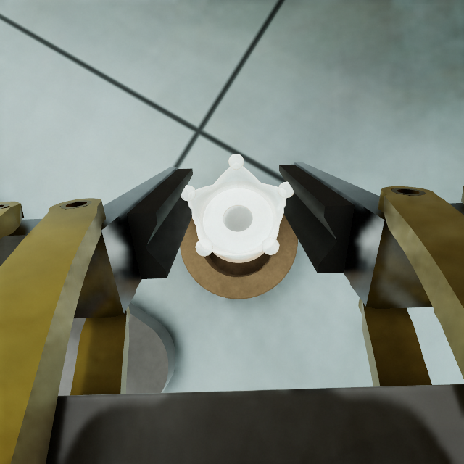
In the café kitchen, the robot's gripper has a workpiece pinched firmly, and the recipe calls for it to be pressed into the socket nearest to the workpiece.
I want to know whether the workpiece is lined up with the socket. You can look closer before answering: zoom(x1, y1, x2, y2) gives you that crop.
zoom(140, 150, 330, 340)
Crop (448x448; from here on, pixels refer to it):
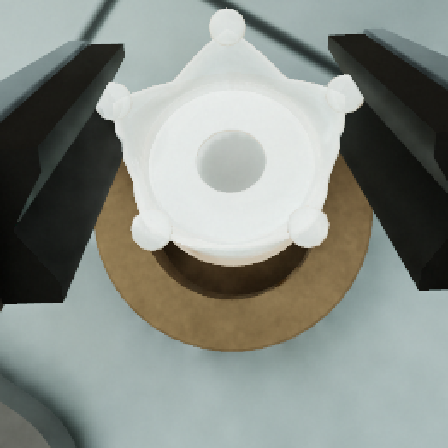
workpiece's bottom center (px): (233, 186)
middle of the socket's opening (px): (229, 208)
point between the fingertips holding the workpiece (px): (227, 84)
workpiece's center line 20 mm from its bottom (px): (229, 150)
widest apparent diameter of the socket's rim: 181 px
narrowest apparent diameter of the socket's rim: 178 px
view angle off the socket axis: 7°
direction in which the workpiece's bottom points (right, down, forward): [0.06, 0.35, 0.93]

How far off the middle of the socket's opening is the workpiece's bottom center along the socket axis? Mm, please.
Hard to tell from nearly end-on: about 0 to 12 mm. A side view would settle it.
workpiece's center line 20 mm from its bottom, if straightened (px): (226, 174)
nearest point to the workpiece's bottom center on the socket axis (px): (226, 204)
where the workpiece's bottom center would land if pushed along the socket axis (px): (235, 190)

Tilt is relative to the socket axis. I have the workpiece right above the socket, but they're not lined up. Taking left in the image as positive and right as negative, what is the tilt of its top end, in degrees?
-2°

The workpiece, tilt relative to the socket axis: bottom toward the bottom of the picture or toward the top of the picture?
down

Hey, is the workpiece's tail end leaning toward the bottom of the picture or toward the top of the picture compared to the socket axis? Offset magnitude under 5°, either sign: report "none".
up

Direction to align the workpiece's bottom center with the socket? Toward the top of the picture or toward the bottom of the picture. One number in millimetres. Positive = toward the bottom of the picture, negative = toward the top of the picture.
+4.4
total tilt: 15°
